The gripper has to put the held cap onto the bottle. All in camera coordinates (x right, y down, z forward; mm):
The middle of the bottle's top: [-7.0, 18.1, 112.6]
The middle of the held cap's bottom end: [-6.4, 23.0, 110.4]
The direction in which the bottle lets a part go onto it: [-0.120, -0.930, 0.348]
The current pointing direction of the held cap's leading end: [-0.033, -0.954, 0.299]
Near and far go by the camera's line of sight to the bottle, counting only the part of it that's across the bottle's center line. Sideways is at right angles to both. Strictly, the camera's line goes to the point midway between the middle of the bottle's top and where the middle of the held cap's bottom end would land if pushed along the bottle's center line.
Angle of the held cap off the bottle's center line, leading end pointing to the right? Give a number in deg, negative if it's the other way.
5

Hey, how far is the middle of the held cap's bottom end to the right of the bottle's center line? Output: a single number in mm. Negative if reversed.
-0.1

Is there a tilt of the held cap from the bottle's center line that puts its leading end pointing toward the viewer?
Yes
